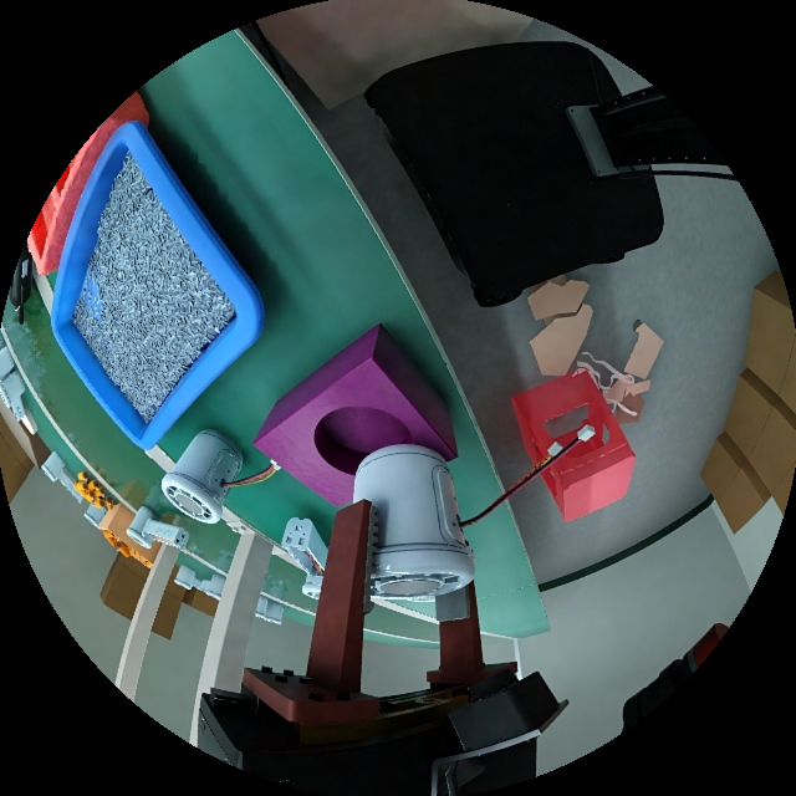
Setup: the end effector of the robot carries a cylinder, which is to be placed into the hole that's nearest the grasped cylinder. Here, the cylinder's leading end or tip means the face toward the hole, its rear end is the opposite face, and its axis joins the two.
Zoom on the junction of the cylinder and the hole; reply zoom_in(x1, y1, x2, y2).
zoom_in(260, 380, 600, 720)
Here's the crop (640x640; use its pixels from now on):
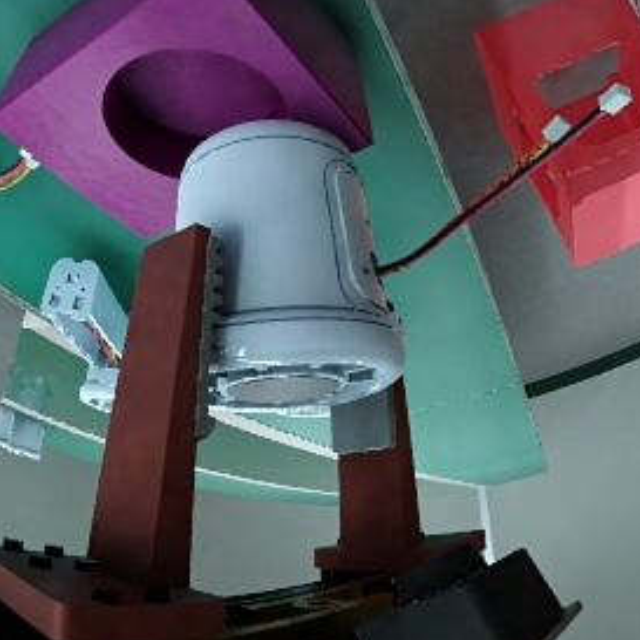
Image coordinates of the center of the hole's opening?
(194, 123)
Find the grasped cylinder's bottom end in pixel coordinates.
(268, 172)
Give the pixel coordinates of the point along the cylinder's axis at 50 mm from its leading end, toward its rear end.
(280, 337)
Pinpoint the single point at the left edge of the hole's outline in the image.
(101, 112)
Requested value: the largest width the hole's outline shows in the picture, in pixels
189 px
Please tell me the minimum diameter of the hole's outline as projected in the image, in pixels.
131 px
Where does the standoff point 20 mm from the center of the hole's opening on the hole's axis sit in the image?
(184, 179)
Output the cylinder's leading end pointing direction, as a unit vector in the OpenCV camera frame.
[-0.04, -0.61, 0.79]
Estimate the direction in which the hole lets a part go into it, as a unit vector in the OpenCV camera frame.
[0.03, -0.58, 0.82]
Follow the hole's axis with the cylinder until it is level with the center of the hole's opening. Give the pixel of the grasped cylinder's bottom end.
(269, 162)
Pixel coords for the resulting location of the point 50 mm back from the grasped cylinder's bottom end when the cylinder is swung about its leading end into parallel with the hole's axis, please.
(265, 334)
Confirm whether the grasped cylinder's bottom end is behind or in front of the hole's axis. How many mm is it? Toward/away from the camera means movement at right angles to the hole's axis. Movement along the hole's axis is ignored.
Behind, 13.7 mm
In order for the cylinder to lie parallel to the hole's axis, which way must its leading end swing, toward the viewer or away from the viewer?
Away
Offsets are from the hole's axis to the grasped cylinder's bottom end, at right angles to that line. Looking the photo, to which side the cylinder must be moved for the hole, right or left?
Left
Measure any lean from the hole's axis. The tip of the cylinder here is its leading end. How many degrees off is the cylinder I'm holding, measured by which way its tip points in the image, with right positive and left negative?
-4°
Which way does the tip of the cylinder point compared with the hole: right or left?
Left
